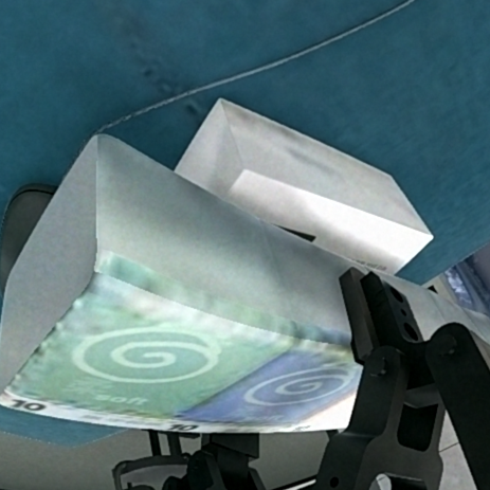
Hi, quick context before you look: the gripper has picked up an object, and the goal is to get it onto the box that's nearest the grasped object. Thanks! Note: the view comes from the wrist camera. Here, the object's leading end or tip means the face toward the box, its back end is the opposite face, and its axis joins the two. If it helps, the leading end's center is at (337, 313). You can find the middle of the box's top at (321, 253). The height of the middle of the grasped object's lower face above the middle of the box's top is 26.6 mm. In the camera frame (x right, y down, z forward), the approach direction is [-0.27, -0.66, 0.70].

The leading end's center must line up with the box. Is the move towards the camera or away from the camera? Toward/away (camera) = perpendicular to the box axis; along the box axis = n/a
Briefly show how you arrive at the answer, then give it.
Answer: Leading end at (337, 313), box at (321, 253)
Gap along the axis ≈ 26.6 mm
Pushed straight on, it lands at (319, 270)
Its miss has a component of 14.1 px away from the camera
Scale that way ≈ 1.1 px/mm
Offset = 14.1 / 1.1 = 12.8 mm
Answer: Towards

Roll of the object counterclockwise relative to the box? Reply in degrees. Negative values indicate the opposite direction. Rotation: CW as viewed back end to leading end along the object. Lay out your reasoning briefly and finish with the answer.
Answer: Across its leading end, its midline runs from (286, 350) to (396, 268)
Matched to the box, that would run from (293, 350) to (390, 266)
So it's rolled about 9° clockwise
Answer: -9

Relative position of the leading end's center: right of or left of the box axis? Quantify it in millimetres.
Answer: 4.4 mm left

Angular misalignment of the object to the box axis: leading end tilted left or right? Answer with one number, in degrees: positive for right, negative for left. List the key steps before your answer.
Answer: Leading end at (337, 313)
30 mm back along its center line: (361, 368)
If it were straight, that would be at (361, 368)
The difference has a component of 0.6 px left
At about 2.29 px/mm, that's 0.6 / 2.29 = 0.3 mm
Its back end leans asin(0.3 / 30) = 1° that way, so its leading end points right
Answer: 1
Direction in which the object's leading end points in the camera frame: [-0.26, -0.66, 0.70]
